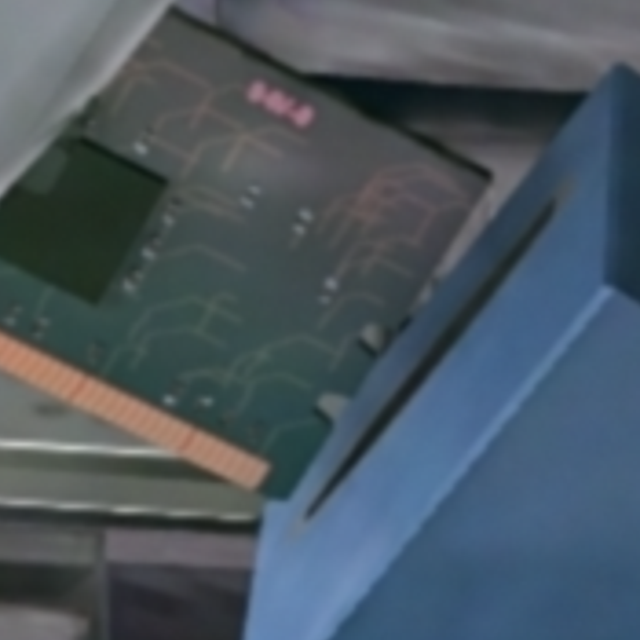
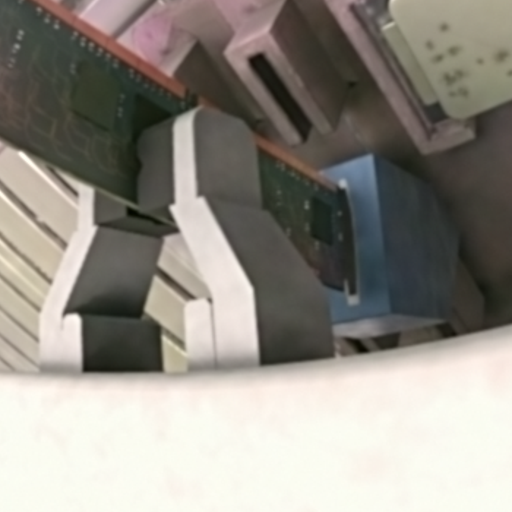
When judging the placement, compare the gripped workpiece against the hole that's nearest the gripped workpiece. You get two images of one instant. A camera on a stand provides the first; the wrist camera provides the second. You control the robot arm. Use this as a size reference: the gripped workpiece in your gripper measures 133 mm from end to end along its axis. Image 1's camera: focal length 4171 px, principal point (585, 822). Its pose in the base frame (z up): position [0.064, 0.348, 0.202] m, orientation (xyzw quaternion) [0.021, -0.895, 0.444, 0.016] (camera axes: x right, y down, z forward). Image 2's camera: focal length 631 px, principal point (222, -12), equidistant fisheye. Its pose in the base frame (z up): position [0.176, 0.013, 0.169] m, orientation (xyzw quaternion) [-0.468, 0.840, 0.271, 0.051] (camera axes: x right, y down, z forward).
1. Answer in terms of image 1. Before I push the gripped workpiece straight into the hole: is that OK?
No. Tilt the gripped workpiece's tail end 5 degrees up in the image and 2 degrees closer to the camera, pivoting on its leading end. Then push it straight in.
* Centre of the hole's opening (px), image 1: (426, 366)
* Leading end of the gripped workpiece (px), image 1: (386, 343)
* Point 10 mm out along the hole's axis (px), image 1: (306, 293)
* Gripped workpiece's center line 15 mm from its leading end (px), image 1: (194, 247)
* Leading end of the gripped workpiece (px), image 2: (341, 238)
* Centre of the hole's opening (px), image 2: (348, 240)
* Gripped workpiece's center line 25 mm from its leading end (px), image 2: (287, 211)
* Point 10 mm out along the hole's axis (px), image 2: (328, 234)
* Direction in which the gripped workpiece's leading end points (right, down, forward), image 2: [0.65, 0.54, 0.54]
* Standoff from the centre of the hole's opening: 3.3 mm
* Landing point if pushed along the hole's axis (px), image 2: (347, 240)
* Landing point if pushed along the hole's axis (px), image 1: (425, 367)

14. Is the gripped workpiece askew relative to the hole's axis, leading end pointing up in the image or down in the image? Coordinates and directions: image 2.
Down

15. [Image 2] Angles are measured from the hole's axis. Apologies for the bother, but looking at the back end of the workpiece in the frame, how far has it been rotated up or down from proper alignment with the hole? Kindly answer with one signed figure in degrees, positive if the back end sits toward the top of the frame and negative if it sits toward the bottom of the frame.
+4°

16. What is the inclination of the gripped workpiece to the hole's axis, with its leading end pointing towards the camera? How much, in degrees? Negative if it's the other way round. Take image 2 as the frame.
3

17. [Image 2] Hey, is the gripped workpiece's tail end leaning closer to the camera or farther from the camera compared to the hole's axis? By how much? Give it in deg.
3 degrees farther
